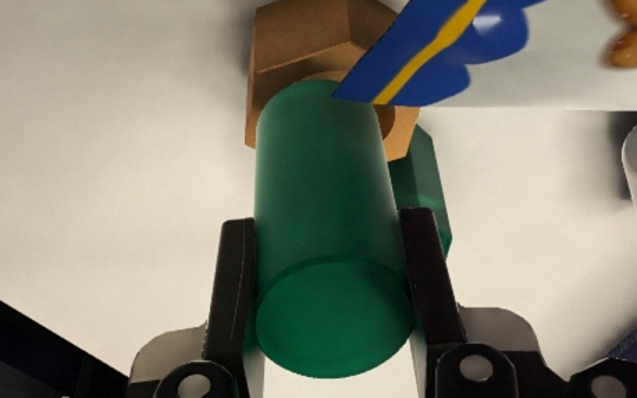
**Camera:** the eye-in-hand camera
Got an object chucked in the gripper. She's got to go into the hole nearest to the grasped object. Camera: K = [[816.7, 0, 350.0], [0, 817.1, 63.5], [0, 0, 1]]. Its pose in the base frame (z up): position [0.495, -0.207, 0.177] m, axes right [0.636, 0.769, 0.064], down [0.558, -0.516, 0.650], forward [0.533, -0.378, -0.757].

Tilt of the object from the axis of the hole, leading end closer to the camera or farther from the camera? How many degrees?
Farther, 13.1°
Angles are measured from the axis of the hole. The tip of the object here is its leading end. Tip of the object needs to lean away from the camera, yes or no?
No
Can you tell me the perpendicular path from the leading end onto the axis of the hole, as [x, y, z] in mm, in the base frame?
[8.0, -1.0, 0.0]
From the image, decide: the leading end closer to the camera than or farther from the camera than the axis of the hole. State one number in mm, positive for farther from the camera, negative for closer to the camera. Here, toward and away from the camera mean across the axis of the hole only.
-6.9
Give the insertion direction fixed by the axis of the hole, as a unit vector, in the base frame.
[0.00, 0.00, -1.00]
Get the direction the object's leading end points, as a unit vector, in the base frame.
[0.17, -0.15, -0.97]
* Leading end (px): (317, 131)
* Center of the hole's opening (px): (333, 118)
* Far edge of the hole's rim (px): (336, 160)
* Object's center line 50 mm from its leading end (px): (327, 274)
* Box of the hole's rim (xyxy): [272, 71, 395, 160]
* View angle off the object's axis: 32.2°
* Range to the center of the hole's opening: 21.1 cm
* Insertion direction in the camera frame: [-0.06, -0.65, 0.76]
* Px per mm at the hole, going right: 3.9
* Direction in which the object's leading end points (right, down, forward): [-0.07, -0.46, 0.88]
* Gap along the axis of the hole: 11.3 mm
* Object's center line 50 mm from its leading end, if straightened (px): (326, 314)
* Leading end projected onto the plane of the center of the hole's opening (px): (316, 99)
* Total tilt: 13.1°
